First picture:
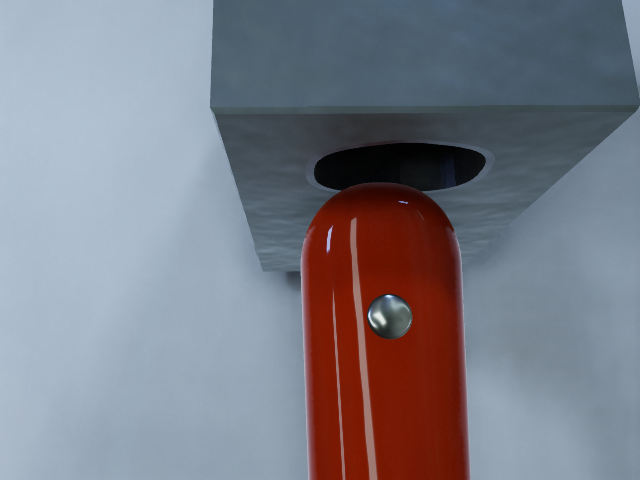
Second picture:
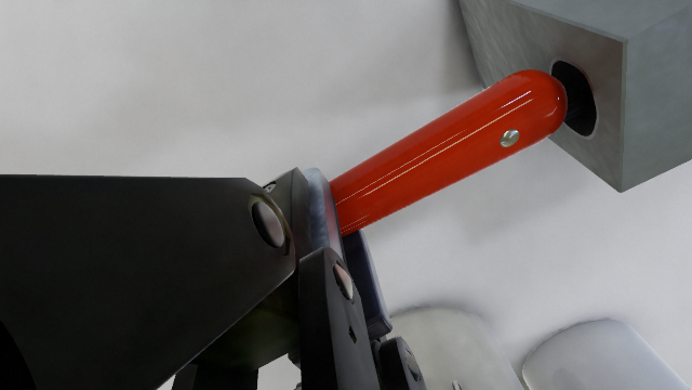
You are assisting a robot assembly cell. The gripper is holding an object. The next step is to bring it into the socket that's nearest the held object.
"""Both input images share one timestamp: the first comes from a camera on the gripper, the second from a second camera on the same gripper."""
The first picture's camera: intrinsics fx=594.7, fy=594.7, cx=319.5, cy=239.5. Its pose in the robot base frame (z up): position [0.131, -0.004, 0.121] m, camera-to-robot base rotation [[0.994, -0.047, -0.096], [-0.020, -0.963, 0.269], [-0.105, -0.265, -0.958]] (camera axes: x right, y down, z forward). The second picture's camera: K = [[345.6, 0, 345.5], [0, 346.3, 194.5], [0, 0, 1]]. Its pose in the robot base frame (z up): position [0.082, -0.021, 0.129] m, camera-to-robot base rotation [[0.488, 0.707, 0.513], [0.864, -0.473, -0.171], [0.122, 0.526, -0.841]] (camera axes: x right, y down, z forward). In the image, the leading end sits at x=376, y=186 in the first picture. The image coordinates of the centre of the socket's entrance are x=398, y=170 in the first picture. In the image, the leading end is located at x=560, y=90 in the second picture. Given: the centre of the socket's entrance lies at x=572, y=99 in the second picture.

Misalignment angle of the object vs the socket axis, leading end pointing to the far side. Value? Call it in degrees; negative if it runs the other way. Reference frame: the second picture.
0
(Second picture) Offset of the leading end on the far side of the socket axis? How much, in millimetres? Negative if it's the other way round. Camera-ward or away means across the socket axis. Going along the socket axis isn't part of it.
0.2
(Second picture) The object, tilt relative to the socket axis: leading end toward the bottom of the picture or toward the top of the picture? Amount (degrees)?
1 degree down
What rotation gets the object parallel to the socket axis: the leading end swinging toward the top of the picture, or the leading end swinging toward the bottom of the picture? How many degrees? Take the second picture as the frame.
1 degree up
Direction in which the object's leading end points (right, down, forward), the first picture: [-0.01, -0.97, 0.25]
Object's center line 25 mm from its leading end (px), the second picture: x=462, y=141
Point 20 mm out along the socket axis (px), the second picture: x=492, y=142
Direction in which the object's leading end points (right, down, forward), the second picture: [0.87, -0.46, -0.18]
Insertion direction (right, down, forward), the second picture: [0.86, -0.47, -0.17]
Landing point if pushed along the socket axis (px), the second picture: x=565, y=88
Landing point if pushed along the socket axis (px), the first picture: x=376, y=178
